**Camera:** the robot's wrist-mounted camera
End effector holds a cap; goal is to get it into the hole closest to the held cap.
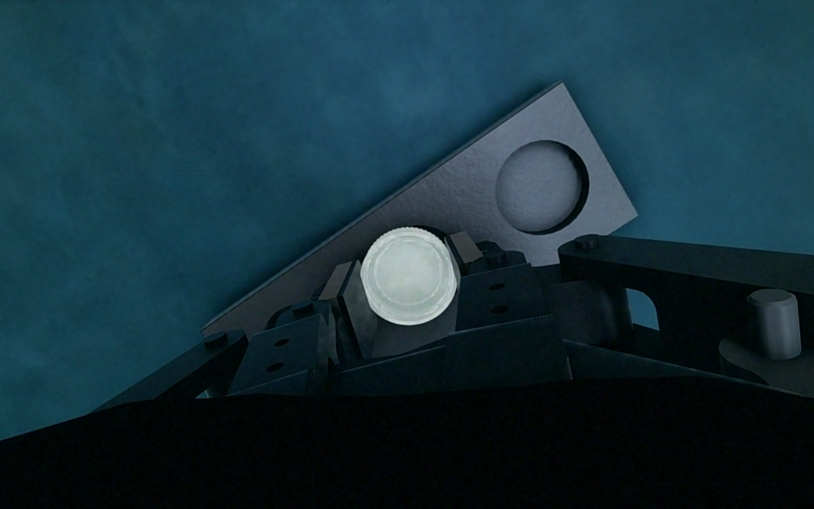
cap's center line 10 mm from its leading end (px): (408, 278)
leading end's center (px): (408, 269)
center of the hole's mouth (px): (418, 270)
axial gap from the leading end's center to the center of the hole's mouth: 0.7 mm
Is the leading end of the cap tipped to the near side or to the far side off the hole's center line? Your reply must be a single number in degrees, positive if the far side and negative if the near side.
0
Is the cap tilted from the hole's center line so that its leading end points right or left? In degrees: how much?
0 degrees
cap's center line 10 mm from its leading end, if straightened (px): (408, 279)
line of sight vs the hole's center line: 16 degrees
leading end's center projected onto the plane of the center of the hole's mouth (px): (408, 269)
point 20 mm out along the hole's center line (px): (420, 289)
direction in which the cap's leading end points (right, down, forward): [-0.01, -0.24, 0.97]
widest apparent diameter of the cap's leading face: 89 px
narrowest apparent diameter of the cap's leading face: 85 px
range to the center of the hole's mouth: 15.2 cm
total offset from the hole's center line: 3.4 mm
